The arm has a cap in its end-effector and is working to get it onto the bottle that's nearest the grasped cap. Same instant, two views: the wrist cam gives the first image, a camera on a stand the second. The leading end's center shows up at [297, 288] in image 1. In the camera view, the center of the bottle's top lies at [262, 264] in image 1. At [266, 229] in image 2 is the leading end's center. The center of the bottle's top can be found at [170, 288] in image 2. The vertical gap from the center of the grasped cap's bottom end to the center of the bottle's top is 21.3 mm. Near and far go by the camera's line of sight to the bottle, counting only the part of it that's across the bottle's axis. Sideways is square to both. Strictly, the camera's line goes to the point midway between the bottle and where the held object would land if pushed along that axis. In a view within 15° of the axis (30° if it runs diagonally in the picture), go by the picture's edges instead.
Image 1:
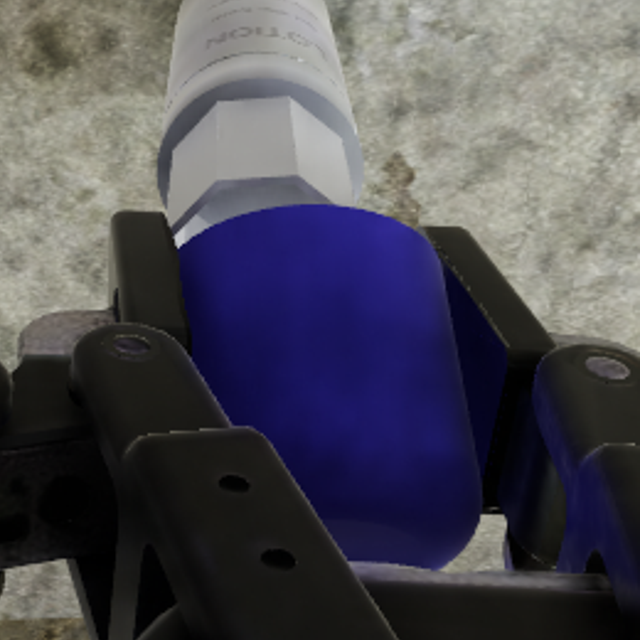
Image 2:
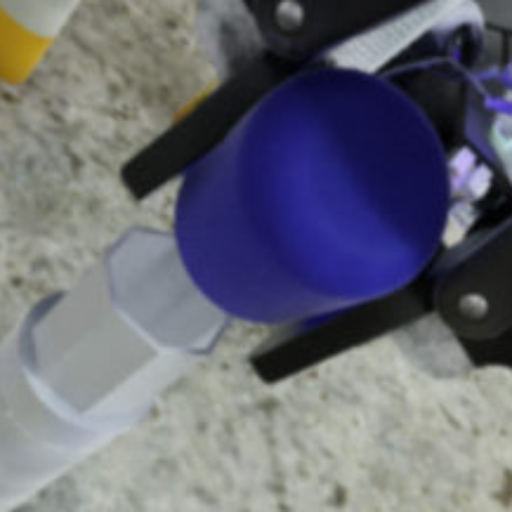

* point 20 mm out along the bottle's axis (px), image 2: [230, 236]
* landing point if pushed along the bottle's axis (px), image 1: [289, 217]
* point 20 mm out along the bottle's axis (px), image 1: [266, 334]

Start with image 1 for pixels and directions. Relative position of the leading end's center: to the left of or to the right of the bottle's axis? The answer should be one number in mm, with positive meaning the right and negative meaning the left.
4

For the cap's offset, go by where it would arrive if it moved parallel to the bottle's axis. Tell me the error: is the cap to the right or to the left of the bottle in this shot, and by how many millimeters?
To the right, 4 millimeters
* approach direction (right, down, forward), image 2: [-0.61, 0.43, 0.67]

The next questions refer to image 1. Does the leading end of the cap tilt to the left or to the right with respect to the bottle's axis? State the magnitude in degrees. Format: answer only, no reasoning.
0°

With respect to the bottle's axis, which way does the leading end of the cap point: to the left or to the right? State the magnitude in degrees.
0°

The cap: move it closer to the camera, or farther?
Farther
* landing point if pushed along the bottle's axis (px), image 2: [201, 283]
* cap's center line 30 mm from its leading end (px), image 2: [348, 183]
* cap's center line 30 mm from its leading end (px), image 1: [320, 506]

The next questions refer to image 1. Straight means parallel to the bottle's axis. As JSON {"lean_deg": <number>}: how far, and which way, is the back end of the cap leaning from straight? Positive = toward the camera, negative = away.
{"lean_deg": -27}

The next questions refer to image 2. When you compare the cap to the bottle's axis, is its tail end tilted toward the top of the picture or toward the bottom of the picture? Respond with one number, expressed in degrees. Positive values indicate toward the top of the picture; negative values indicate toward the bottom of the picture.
-5

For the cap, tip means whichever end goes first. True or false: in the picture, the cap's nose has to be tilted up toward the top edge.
False

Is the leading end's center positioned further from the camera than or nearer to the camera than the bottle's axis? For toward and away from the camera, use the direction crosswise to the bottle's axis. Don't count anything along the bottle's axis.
further

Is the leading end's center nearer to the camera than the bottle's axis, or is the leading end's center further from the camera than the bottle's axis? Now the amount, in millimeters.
further, 8 mm
